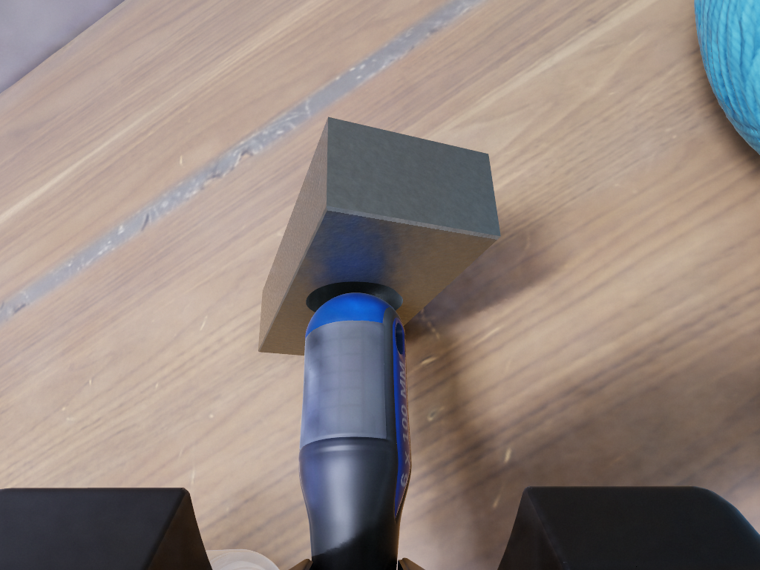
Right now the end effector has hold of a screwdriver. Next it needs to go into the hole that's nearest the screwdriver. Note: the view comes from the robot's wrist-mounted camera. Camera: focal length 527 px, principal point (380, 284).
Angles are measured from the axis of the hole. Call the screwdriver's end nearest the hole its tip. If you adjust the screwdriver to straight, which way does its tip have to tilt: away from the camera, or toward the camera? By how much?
Toward the camera, 5 degrees
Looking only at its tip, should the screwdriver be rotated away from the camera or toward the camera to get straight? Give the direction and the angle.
Toward the camera, 5°
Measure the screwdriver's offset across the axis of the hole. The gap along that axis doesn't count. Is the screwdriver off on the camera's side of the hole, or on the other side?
the camera's side
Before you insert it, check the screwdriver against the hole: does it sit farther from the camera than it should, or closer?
Closer
